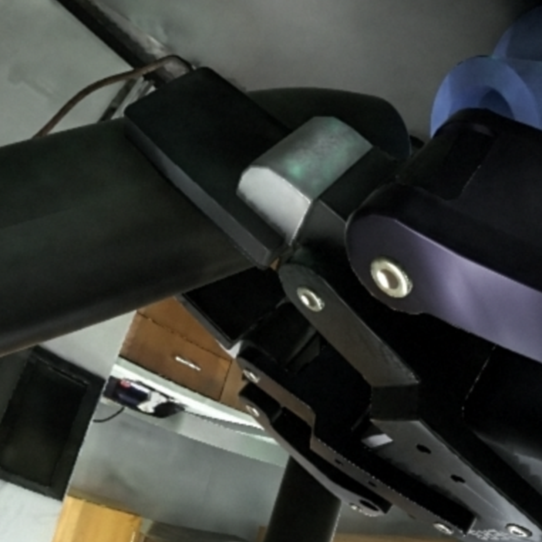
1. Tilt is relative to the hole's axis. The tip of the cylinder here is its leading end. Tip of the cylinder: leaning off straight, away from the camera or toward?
Away
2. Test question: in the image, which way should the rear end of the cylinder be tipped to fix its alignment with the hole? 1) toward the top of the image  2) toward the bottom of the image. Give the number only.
1
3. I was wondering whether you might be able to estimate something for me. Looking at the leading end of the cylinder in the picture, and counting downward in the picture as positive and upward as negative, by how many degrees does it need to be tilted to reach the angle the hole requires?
+9.0°
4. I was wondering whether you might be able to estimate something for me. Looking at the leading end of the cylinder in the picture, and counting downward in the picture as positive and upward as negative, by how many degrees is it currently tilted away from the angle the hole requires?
-9.0°
